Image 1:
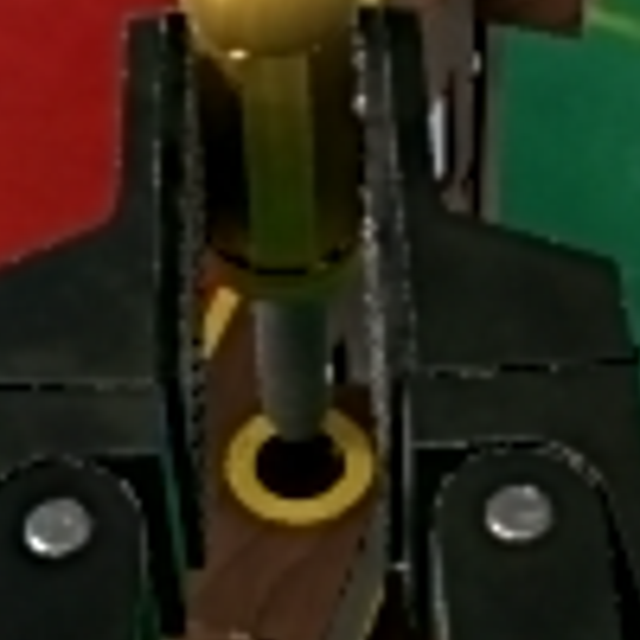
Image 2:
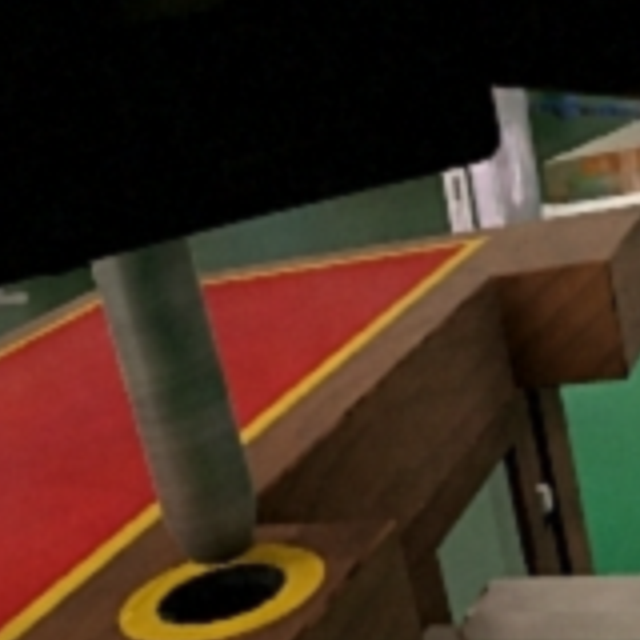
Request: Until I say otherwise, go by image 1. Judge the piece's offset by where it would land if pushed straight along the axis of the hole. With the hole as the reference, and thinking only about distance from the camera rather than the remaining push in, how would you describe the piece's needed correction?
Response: Closer to the camera
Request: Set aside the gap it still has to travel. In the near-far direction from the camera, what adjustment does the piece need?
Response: Move it nearer the camera.
